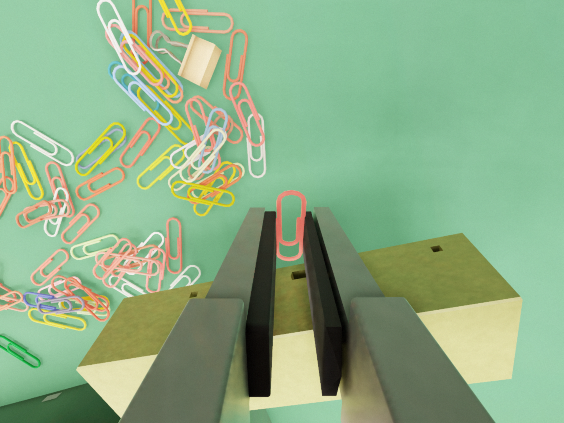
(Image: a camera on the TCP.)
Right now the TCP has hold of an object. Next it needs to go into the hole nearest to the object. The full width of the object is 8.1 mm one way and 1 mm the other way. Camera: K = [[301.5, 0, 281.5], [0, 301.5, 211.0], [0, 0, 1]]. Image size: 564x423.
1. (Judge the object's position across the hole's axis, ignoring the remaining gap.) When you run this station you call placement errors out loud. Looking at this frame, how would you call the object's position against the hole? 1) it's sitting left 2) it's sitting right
1
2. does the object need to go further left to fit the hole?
no
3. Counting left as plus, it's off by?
4 mm
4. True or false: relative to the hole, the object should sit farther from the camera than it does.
False
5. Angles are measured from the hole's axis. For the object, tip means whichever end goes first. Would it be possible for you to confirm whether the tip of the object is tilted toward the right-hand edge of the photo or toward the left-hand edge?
It is tilted toward the left-hand edge.
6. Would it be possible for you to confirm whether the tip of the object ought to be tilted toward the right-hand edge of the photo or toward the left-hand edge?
It ought to be tilted toward the right-hand edge.
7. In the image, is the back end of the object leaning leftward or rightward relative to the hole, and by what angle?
Rightward, 11°
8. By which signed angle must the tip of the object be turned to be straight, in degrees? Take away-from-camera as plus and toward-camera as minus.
-19°
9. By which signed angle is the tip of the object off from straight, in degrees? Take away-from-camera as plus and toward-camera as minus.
+19°
